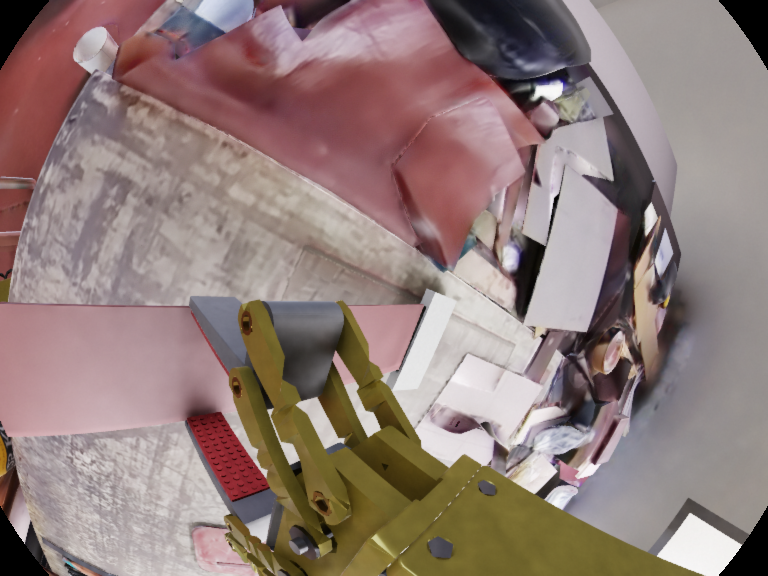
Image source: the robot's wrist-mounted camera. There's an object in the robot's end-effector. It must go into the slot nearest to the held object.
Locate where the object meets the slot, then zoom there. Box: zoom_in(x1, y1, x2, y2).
zoom_in(140, 120, 490, 470)
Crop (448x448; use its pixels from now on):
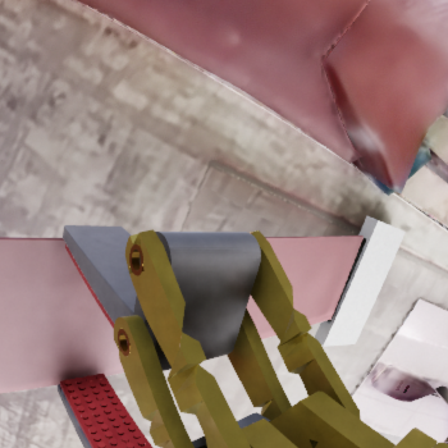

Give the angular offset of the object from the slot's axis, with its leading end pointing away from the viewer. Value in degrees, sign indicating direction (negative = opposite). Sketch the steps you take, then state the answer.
Leading end at [346, 278]
50 mm back along its center line: [302, 286]
If it were straight, that would be at [300, 271]
The difference has a component of 3.3 px toward the viewer
At about 1.21 px/mm, that's 3.3 / 1.21 = 2.7 mm
Its tail end leans asin(2.7 / 50) = 3° that way, so its leading end points away from the viewer
=> 3

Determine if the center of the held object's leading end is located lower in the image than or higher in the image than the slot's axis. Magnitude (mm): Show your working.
Leading end at [346, 278], slot at [346, 281]
Gap along the axis ≈ 8.2 mm
Pushed straight in, it lands at [352, 279]
Its miss has a component of 2.9 px toward the top of the picture
Scale that way ≈ 1.35 px/mm
Offset = 2.9 / 1.35 = 2.1 mm
=> Higher, 2.1 mm

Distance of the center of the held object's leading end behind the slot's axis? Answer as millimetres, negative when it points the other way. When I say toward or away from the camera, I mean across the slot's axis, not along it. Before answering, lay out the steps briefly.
Leading end at [346, 278], slot at [346, 281]
Gap along the axis ≈ 8.2 mm
Pushed straight in, it lands at [352, 279]
Its miss has a component of 6.1 px toward the viewer
Scale that way ≈ 1.11 px/mm
Offset = 6.1 / 1.11 = 5.5 mm
=> -5.5

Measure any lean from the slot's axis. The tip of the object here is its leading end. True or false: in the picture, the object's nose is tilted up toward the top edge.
True

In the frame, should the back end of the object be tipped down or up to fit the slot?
up

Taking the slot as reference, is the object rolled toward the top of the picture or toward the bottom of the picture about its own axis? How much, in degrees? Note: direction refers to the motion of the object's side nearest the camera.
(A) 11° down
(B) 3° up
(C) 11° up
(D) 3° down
D

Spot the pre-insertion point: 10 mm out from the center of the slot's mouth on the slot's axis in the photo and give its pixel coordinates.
[338, 280]

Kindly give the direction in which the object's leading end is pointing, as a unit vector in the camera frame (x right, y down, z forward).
[0.61, 0.03, 0.79]
